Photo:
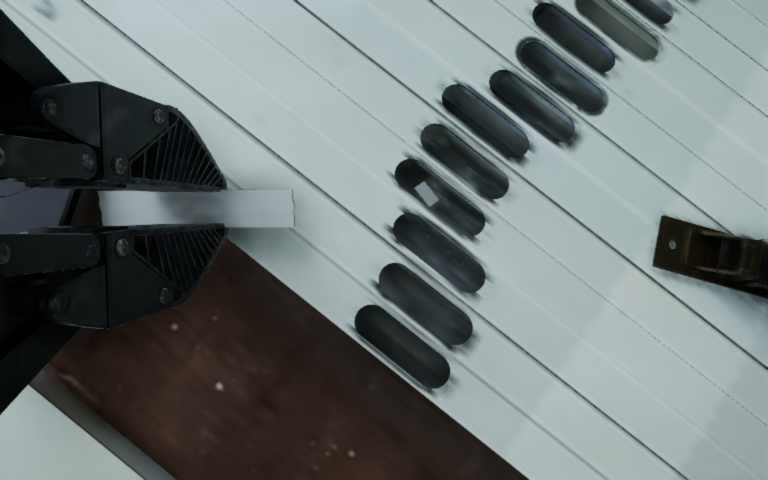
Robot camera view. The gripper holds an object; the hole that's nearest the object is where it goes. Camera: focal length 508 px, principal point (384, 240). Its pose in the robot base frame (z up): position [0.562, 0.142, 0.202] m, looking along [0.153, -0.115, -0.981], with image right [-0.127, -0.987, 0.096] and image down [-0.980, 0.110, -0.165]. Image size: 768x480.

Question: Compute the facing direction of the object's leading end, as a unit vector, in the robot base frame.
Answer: [0.15, 0.97, -0.20]
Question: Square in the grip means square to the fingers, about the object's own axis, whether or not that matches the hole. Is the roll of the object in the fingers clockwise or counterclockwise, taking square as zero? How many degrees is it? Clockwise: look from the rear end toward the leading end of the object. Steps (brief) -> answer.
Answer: Across its leading end, its midline runs from (97, 190) to (103, 226)
Square in the fingers, that would run from (100, 190) to (101, 227)
So it's rolled about 11° counterclockwise
=> Counterclockwise, 11 degrees
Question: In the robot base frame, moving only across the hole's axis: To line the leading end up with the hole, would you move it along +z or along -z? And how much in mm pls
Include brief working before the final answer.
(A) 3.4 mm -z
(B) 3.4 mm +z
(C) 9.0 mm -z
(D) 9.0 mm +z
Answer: Move down in the image ≈ 1.2 mm, along [-0.94, 0.34, -0.12]
Move farther from the camera ≈ -9.2 mm, along [0.11, -0.04, -0.99]
z: 1.2 × -0.12 + -9.2 × -0.99 = 9.0 mm
=> D
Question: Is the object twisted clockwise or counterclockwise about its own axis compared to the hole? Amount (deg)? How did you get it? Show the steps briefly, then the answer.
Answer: Across its leading end, its midline runs from (97, 190) to (103, 226)
Matched to the hole, that would run from (103, 191) to (98, 226)
So it's rolled about 25° counterclockwise
=> Counterclockwise, 25 degrees
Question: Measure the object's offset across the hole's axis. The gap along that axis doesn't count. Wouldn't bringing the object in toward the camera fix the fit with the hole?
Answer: Yes
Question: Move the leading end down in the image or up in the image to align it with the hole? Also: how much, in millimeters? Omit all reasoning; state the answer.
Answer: Down, 1.2 mm
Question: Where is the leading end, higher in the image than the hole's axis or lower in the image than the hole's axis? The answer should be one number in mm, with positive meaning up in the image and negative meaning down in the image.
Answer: 1.2
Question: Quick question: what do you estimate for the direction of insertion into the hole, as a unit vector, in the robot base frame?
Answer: [0.34, 0.94, 0.00]
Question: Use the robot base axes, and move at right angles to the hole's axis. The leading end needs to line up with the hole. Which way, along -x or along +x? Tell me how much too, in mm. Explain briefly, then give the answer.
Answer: Move down in the image ≈ 1.2 mm, along [-0.94, 0.34, -0.12]
Move farther from the camera ≈ -9.2 mm, along [0.11, -0.04, -0.99]
x: 1.2 × -0.94 + -9.2 × 0.11 = -2.1 mm
=> -x, 2.1 mm
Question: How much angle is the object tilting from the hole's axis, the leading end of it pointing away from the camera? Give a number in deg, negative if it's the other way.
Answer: 10
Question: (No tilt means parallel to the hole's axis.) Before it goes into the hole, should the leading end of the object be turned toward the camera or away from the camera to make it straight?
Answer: toward
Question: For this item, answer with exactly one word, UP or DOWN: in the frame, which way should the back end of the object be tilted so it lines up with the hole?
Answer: DOWN
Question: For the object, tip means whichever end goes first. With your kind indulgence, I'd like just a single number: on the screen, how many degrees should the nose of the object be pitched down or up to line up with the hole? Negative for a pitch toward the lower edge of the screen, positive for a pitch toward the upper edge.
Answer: +12°
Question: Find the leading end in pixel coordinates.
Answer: (100, 208)
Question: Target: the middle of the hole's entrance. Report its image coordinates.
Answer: (73, 205)
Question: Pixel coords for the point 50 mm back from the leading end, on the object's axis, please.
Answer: (226, 208)
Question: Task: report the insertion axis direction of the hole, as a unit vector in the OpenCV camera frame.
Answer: [-0.97, -0.23, -0.06]
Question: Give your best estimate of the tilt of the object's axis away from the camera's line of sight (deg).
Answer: 55 degrees
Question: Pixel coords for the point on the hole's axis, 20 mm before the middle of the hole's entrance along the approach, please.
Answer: (128, 218)
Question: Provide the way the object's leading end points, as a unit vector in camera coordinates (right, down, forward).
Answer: [-0.99, 0.00, 0.10]
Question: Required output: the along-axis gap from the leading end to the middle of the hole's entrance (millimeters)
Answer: 5.2 mm
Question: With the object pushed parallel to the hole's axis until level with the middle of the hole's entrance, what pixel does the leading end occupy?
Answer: (86, 205)
